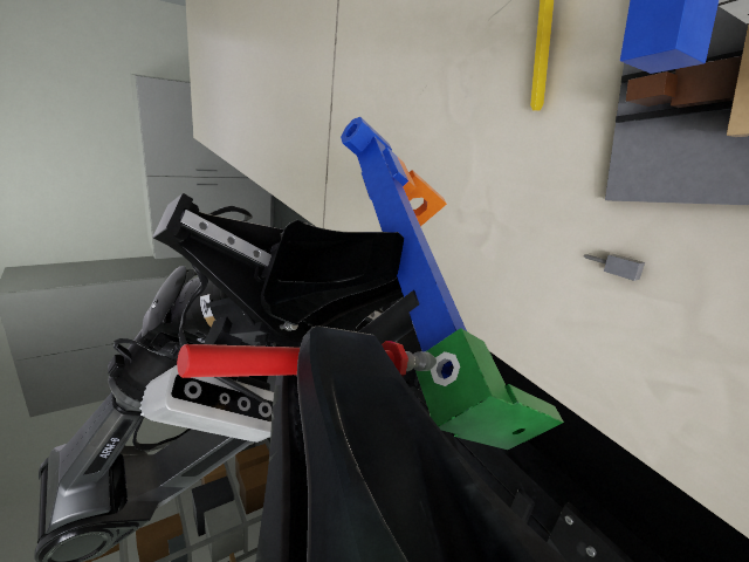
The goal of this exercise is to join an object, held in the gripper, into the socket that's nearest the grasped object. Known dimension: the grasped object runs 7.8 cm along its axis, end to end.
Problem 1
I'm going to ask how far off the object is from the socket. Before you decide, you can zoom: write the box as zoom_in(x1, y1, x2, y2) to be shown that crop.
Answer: zoom_in(390, 300, 510, 420)
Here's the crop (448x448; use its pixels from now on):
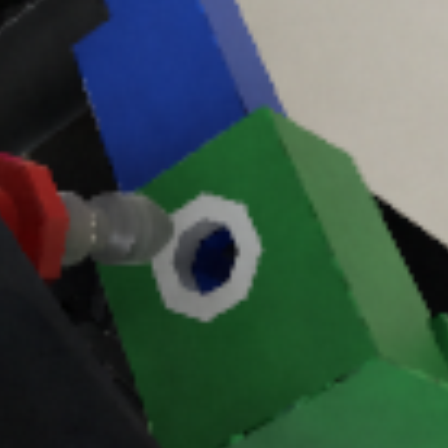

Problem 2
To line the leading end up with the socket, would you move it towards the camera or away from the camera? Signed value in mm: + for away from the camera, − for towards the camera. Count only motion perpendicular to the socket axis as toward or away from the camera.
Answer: -0.2

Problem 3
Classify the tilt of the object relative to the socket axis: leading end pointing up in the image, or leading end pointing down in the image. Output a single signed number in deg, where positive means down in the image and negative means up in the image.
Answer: -15
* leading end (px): [161, 229]
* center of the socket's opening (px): [205, 256]
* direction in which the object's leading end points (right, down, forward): [0.72, 0.14, 0.68]
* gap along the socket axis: 7.2 mm
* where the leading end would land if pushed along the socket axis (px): [206, 249]
